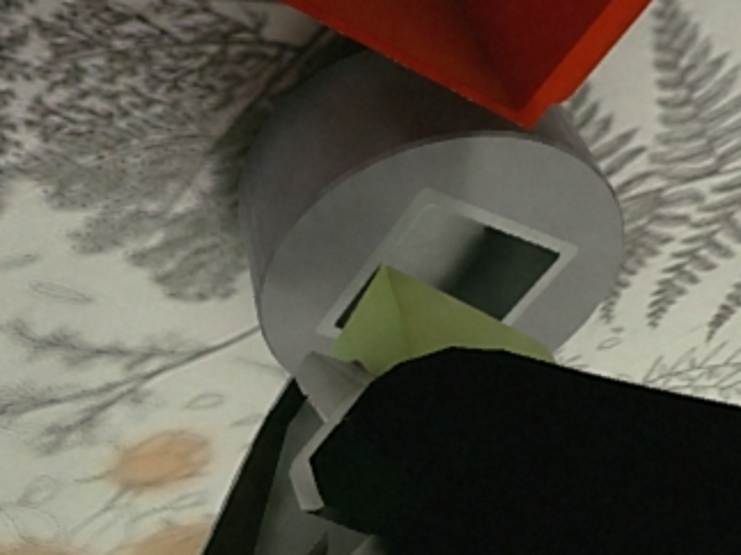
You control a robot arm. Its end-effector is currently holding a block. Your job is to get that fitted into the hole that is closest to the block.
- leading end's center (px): (417, 382)
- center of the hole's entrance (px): (448, 290)
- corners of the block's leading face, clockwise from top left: (382, 259), (548, 343), (448, 489), (284, 421)
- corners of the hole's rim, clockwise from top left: (427, 202), (563, 253), (465, 362), (331, 326)
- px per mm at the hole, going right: 6.6
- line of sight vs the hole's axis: 48°
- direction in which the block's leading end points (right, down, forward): [-0.17, -0.41, 0.90]
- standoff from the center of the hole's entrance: 2.16 cm
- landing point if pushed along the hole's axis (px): (381, 267)
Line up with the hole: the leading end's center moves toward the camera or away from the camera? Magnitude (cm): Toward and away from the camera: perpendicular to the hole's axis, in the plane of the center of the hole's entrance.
away, 0.94 cm
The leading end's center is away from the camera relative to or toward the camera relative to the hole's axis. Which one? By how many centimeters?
toward, 0.94 cm
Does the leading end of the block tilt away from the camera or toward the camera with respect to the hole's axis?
away
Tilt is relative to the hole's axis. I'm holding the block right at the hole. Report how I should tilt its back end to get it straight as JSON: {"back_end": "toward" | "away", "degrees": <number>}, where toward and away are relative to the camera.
{"back_end": "away", "degrees": 23}
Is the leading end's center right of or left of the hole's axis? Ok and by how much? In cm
left, 0.83 cm
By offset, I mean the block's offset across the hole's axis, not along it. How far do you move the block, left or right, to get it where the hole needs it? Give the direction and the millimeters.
8.3 mm right
